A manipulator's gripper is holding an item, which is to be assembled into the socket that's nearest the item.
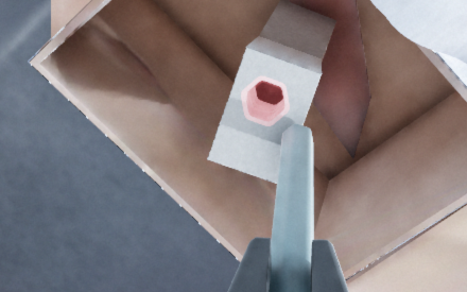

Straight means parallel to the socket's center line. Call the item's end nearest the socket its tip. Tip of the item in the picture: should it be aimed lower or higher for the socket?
lower

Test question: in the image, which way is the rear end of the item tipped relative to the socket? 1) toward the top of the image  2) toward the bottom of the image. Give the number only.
2

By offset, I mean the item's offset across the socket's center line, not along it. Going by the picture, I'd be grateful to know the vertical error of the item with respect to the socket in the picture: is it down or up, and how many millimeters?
Down, 10 mm

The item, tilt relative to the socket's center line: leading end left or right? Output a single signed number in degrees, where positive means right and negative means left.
0

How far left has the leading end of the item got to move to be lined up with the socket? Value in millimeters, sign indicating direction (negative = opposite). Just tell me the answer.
9

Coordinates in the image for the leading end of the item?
(297, 138)

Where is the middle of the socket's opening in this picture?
(265, 101)

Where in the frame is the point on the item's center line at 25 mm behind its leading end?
(296, 170)

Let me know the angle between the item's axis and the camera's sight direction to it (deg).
19

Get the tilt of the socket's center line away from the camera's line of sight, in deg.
9

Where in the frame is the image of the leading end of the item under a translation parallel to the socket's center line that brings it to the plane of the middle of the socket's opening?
(298, 136)

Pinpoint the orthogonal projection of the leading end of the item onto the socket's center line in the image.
(264, 102)

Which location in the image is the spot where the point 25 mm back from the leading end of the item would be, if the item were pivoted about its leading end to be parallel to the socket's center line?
(295, 156)

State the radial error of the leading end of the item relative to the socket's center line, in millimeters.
13
